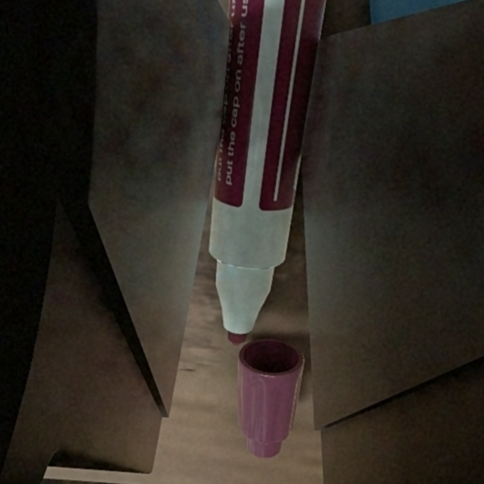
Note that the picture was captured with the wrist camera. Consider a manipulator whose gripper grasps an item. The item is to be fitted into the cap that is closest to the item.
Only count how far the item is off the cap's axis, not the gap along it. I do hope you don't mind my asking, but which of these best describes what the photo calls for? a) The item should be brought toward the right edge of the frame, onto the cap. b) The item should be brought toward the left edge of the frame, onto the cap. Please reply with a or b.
a

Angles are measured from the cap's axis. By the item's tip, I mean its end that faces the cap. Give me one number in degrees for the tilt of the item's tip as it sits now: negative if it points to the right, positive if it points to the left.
+4°

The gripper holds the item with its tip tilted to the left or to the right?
The tip is tilted to the left.
